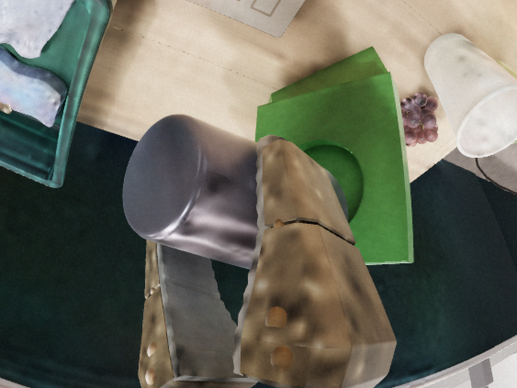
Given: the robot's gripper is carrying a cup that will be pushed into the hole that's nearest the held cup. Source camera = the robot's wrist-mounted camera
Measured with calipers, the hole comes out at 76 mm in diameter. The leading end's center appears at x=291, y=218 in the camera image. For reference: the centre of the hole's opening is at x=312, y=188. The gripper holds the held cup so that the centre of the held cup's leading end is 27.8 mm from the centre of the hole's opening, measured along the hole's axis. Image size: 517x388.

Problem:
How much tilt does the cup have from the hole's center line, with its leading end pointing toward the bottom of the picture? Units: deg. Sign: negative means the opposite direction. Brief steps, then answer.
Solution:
Leading end at x=291, y=218
50 mm back along its center line: x=241, y=203
If it were straight, that would be at x=241, y=202
The difference has a component of 0.5 px toward the bottom of the picture
At about 2.02 px/mm, that's 0.5 / 2.02 = 0.2 mm
Its tail end leans asin(0.2 / 50) = 0° that way
Answer: 0
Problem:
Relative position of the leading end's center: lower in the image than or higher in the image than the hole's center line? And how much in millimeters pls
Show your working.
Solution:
Leading end at x=291, y=218, hole at x=312, y=188
Gap along the axis ≈ 27.8 mm
Pushed straight in, it lands at x=310, y=224
Its miss has a component of 34.0 px toward the bottom of the picture
Scale that way ≈ 1.41 px/mm
Offset = 34.0 / 1.41 = 24.1 mm
Answer: 24.1 mm lower
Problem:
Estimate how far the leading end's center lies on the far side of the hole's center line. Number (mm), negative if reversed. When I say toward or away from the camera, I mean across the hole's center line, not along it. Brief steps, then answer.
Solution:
Leading end at x=291, y=218, hole at x=312, y=188
Gap along the axis ≈ 27.8 mm
Pushed straight in, it lands at x=310, y=224
Its miss has a component of 12.5 px nearer to the camera
Scale that way ≈ 1.24 px/mm
Offset = 12.5 / 1.24 = 10.1 mm
Answer: -10.1
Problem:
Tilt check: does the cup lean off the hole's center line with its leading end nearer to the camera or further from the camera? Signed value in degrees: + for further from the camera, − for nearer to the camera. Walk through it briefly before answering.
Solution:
Leading end at x=291, y=218
50 mm back along its center line: x=241, y=203
If it were straight, that would be at x=241, y=202
The difference has a component of 0.7 px nearer to the camera
At about 1.56 px/mm, that's 0.7 / 1.56 = 0.4 mm
Its tail end leans asin(0.4 / 50) = 0° that way
Answer: 0
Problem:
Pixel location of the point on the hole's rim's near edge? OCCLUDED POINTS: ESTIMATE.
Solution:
x=359, y=206
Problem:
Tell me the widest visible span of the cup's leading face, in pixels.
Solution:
119
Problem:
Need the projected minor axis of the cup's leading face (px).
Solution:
103
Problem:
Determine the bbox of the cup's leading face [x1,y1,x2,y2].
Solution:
[243, 162, 348, 278]
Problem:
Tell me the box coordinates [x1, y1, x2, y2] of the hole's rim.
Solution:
[268, 139, 363, 241]
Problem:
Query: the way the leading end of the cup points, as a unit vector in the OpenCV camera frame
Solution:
[0.53, 0.32, 0.78]
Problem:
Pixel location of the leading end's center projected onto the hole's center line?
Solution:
x=294, y=178
